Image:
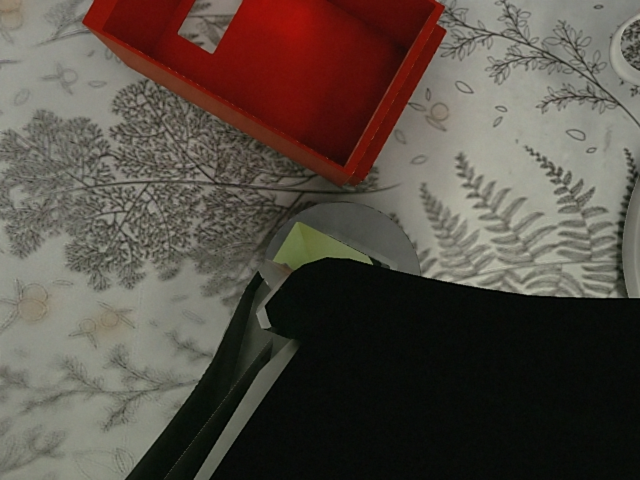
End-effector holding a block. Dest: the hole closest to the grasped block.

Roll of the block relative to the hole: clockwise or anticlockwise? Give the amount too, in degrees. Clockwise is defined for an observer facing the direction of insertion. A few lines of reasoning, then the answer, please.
Across its leading end, its midline runs from (291, 305) to (334, 238)
Matched to the hole, that would run from (292, 305) to (333, 237)
So it's rolled about 2° clockwise
=> clockwise, 2°
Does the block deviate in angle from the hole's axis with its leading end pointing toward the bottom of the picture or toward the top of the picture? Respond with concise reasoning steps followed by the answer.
Leading end at (312, 272)
10 mm back along its center line: (317, 290)
If it were straight, that would be at (313, 276)
The difference has a component of 14.2 px toward the bottom of the picture
At about 3.68 px/mm, that's 14.2 / 3.68 = 3.9 mm
Its back end leans asin(3.9 / 10) = 23° that way, so its leading end points toward the top of the picture
=> up
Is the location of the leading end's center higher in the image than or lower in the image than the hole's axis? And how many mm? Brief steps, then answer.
Leading end at (312, 272), hole at (341, 282)
Gap along the axis ≈ 21.6 mm
Pushed straight in, it lands at (310, 265)
Its miss has a component of 17.1 px toward the top of the picture
Scale that way ≈ 2.84 px/mm
Offset = 17.1 / 2.84 = 6.0 mm
=> higher, 6.0 mm
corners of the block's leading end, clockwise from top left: (296, 219), (369, 255), (325, 319), (254, 289)
